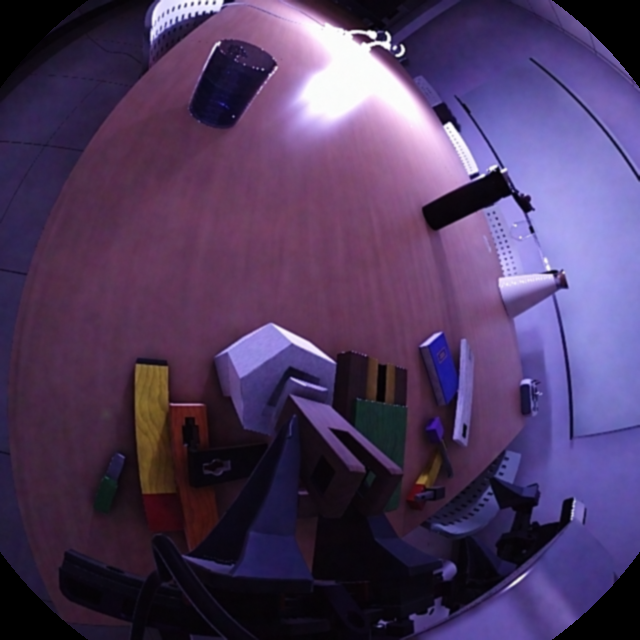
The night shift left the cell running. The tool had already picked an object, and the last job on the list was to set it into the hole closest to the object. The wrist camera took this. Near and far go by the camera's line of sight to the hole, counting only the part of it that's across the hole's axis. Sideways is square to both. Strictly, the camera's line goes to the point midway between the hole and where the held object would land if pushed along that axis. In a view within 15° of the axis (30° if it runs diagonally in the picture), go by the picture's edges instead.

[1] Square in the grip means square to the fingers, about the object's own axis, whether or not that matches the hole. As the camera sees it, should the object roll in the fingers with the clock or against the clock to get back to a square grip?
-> with the clock

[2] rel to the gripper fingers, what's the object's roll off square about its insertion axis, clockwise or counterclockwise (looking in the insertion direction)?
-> counterclockwise

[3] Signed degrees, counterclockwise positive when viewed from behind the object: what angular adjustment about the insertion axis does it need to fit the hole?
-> -5

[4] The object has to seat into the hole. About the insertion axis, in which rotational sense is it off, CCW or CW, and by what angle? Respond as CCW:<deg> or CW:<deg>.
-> CCW:5

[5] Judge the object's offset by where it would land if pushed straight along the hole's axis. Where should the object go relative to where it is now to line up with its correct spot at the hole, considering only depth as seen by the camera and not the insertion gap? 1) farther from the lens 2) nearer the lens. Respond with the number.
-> 1

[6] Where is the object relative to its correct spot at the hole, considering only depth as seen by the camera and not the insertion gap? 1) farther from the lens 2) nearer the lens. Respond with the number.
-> 2

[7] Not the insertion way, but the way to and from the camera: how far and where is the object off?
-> 3.2 mm too close to the camera

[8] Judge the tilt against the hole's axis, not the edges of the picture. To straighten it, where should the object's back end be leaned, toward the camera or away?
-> It should be leaned away from the camera.

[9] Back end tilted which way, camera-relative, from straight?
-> Toward the camera.

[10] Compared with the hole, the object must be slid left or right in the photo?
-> Right

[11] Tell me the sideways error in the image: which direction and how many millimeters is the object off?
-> Left, 2.1 mm
